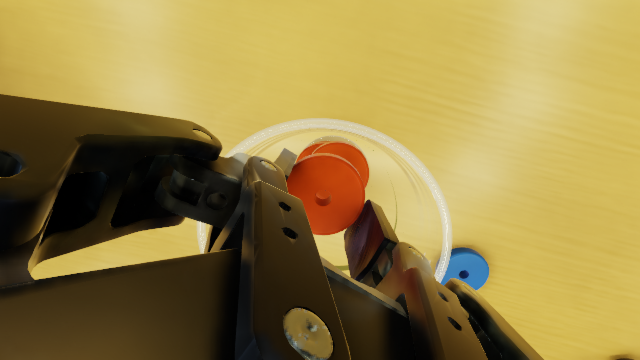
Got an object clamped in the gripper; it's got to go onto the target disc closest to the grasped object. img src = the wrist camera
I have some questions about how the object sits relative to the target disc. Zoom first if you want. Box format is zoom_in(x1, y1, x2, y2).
zoom_in(270, 110, 400, 240)
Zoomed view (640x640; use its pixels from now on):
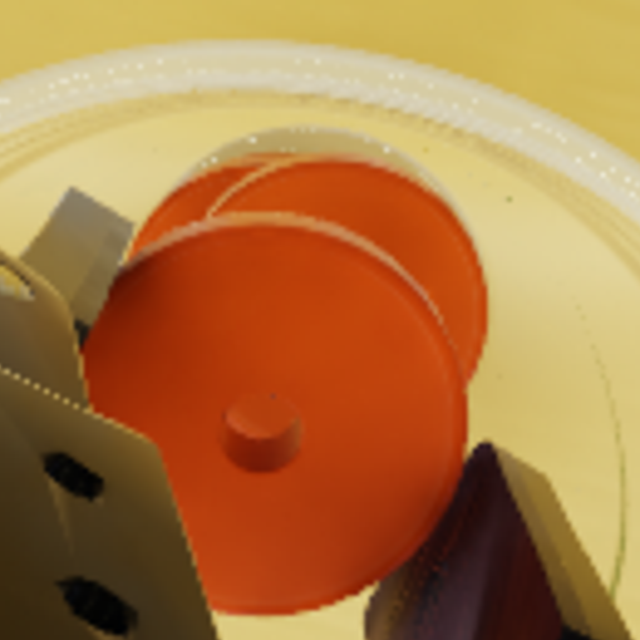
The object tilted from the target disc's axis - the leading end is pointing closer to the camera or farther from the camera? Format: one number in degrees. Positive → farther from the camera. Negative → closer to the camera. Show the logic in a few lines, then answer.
If it were straight, the object would be seen about 21° from end-on
It's seen about 19° from end-on
Its back end leans 21 - 19 = 2° closer to the camera, so its leading end points farther from the camera
Answer: 2
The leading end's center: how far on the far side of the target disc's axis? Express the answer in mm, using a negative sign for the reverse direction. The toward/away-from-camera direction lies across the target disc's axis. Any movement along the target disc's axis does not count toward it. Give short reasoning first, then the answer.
Leading end at (260,401), target disc at (330,319)
Gap along the axis ≈ 34.7 mm
Pushed straight on, it lands at (280,302)
Its miss has a component of 10.3 px closer to the camera
Scale that way ≈ 7.99 px/mm
Offset = 10.3 / 7.99 = 1.3 mm
Answer: -1.3
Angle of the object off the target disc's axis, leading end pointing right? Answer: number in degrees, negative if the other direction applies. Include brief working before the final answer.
Leading end at (260,401)
10 mm back along its center line: (261,437)
If it were straight, that would be at (252,440)
The difference has a component of 8.5 px right
At about 11.14 px/mm, that's 8.5 / 11.14 = 0.8 mm
Its back end leans asin(0.8 / 10) = 5° that way, so its leading end points left
Answer: -5
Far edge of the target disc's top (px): (308,463)
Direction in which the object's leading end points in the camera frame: [0.00, -0.28, 0.96]
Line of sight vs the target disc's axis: 17°
